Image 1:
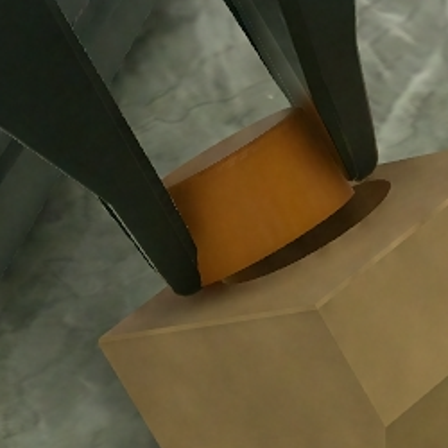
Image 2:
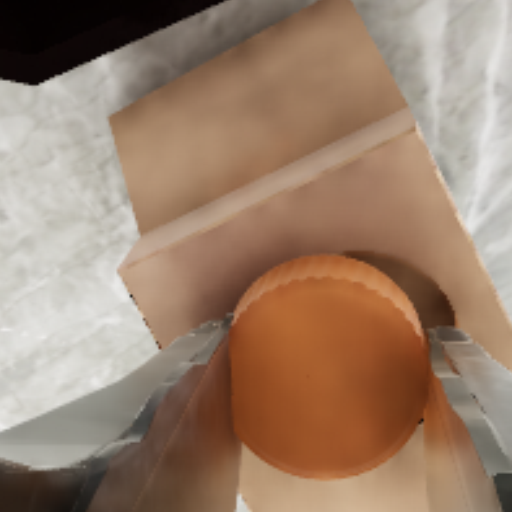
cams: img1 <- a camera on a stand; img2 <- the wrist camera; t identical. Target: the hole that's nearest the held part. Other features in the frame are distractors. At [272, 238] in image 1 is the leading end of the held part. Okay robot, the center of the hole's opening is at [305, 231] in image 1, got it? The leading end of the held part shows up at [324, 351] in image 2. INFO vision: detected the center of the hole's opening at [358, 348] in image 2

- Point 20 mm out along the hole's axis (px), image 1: [240, 117]
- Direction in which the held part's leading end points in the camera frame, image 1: [0.50, 0.85, 0.16]
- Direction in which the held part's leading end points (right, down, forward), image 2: [0.11, -0.17, 0.98]
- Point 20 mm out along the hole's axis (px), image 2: [359, 402]
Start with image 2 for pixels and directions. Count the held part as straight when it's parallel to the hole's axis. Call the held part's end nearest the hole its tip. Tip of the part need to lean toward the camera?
Yes
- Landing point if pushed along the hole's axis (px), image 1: [278, 247]
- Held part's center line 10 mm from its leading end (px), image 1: [239, 181]
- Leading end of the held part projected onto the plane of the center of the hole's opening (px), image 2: [324, 347]
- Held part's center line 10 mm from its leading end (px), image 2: [323, 370]
